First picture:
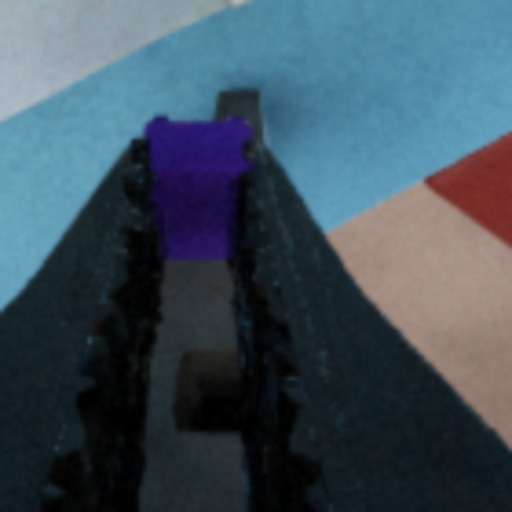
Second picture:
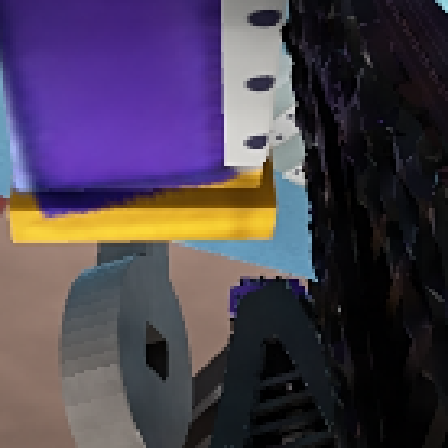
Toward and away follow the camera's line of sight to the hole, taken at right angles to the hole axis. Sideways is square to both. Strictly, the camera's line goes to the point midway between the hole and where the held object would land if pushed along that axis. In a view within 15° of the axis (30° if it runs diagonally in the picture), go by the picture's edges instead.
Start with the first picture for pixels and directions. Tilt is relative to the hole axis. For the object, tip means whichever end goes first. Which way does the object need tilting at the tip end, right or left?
Right
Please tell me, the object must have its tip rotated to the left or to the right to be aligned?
To the right.
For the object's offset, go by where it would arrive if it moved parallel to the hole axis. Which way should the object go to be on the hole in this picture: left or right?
left
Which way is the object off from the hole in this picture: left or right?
right
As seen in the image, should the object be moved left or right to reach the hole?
Left
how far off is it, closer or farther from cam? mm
farther, 6.7 mm
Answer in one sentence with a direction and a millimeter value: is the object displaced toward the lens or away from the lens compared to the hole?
It is displaced 6.7 mm away from the lens.
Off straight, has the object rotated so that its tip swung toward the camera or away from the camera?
Away from the camera
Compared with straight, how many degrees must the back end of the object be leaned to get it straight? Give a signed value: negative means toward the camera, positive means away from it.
+13°
